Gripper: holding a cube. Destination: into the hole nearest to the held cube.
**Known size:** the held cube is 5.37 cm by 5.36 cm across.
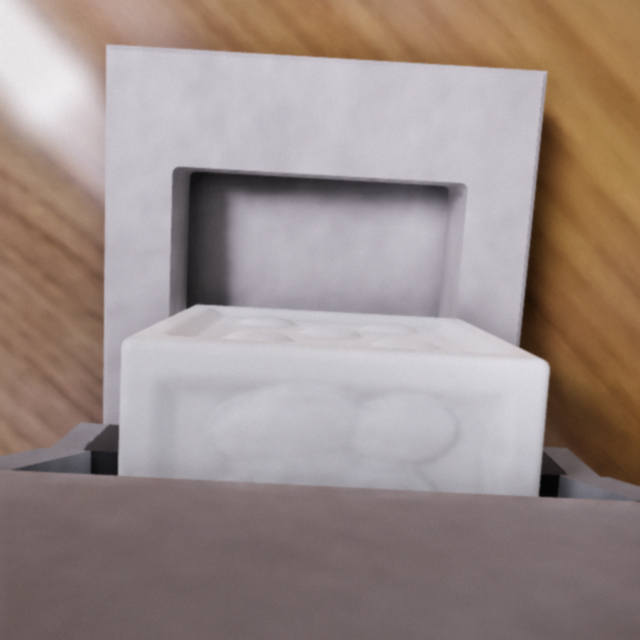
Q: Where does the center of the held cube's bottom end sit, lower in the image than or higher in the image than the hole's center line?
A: lower
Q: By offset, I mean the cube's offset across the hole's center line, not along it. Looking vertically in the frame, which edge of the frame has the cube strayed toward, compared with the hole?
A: The bottom edge
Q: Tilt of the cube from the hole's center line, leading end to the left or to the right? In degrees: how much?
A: 0.1° left
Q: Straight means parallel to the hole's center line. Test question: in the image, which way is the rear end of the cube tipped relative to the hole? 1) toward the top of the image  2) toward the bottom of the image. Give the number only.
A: 1
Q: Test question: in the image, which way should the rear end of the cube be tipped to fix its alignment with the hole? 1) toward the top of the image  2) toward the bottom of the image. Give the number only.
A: 2
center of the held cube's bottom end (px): (320, 443)
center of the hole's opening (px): (312, 321)
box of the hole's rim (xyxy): [165, 166, 468, 465]
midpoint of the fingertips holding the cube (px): (321, 475)
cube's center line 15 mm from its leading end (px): (321, 466)
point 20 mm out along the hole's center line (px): (312, 339)
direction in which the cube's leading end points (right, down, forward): [-0.01, -0.10, 0.99]
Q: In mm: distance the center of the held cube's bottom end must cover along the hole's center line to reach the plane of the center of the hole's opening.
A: Unclear from nearly end-on: about 0 to 11 mm. A look from the side would help.
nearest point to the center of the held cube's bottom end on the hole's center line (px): (312, 323)
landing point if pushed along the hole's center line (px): (320, 439)
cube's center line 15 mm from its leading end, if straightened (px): (321, 470)
